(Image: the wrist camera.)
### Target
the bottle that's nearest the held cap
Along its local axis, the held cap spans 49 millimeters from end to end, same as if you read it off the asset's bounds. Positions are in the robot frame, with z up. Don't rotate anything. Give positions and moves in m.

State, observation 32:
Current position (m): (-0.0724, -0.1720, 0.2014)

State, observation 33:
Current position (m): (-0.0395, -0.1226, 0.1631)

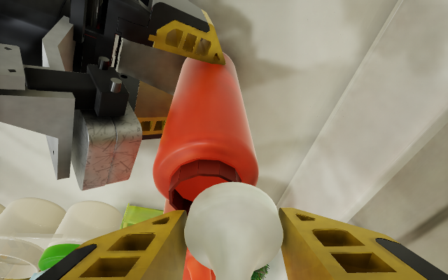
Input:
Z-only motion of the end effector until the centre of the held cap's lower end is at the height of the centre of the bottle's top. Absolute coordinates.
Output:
(-0.0395, -0.1226, 0.1560)
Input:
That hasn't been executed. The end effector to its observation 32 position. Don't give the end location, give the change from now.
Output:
(-0.0329, -0.0494, 0.0383)
